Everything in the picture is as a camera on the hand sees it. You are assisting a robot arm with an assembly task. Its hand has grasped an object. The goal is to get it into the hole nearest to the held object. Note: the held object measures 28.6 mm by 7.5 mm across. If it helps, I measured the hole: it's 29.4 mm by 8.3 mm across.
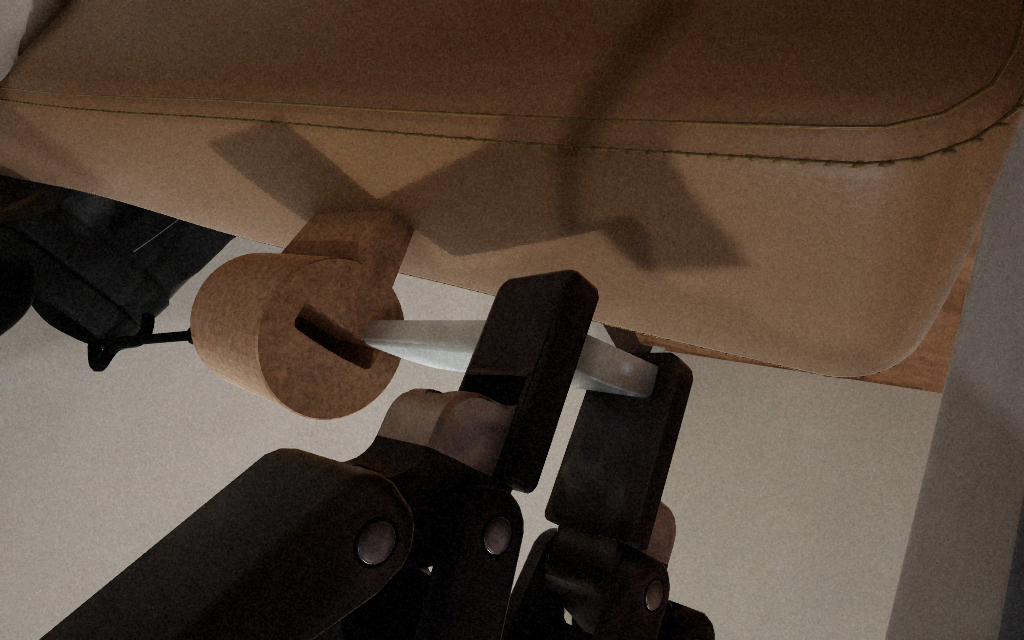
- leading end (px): (406, 346)
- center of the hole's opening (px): (338, 339)
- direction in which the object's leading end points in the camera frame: [-0.57, 0.00, 0.82]
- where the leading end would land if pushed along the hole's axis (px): (395, 344)
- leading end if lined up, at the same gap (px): (348, 342)

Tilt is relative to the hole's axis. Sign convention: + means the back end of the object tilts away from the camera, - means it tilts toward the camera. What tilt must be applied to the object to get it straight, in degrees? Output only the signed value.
+12

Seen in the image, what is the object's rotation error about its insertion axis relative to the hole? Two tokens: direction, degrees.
anticlockwise 10

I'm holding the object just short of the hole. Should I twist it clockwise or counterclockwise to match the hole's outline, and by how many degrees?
Clockwise, 10 degrees.

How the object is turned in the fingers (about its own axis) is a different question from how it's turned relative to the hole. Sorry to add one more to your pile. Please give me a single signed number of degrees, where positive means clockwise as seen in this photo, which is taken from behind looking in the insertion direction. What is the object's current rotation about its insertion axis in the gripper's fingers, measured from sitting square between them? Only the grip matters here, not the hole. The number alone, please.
-10

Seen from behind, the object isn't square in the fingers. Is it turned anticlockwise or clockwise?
anticlockwise

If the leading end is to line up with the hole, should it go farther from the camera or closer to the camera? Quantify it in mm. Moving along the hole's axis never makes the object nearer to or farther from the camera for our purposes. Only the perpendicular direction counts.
20.1 mm closer

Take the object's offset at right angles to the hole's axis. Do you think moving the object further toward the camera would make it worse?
No

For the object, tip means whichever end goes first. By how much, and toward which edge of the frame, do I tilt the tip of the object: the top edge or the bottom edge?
3° toward the top edge
